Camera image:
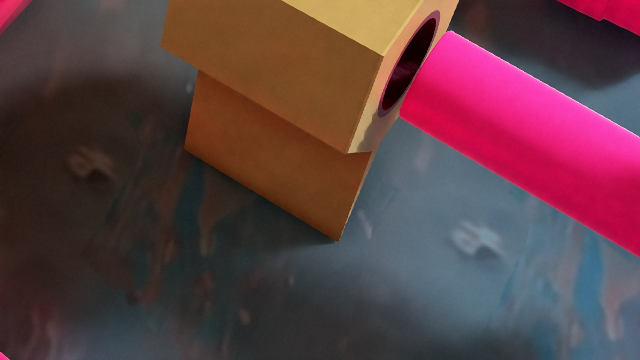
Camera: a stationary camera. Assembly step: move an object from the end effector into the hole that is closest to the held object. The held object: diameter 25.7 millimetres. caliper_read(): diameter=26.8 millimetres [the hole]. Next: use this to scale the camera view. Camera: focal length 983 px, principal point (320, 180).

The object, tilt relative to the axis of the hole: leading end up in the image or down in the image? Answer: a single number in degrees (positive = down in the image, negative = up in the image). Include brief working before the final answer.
Leading end at (424, 73)
50 mm back along its center line: (596, 172)
If it were straight, that would be at (598, 169)
The difference has a component of 4.1 px down in the image
At about 4.06 px/mm, that's 4.1 / 4.06 = 1.0 mm
Its back end leans asin(1.0 / 50) = 1° that way, so its leading end points up in the image
Final answer: -1
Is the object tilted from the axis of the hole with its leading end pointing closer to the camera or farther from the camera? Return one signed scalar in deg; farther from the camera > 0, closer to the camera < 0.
-4
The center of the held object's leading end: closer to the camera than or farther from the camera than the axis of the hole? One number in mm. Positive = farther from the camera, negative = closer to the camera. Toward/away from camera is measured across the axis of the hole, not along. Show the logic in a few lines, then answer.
Leading end at (424, 73), hole at (409, 64)
Gap along the axis ≈ 4.5 mm
Pushed straight in, it lands at (409, 65)
Its miss has a component of 0.4 px farther from the camera
Scale that way ≈ 0.77 px/mm
Offset = 0.4 / 0.77 = 0.5 mm
Final answer: 0.5
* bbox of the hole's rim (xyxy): [382, 17, 435, 110]
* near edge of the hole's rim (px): (399, 59)
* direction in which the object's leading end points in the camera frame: [-0.85, -0.51, 0.15]
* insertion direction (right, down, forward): [-0.84, -0.50, 0.22]
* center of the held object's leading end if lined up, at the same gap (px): (424, 72)
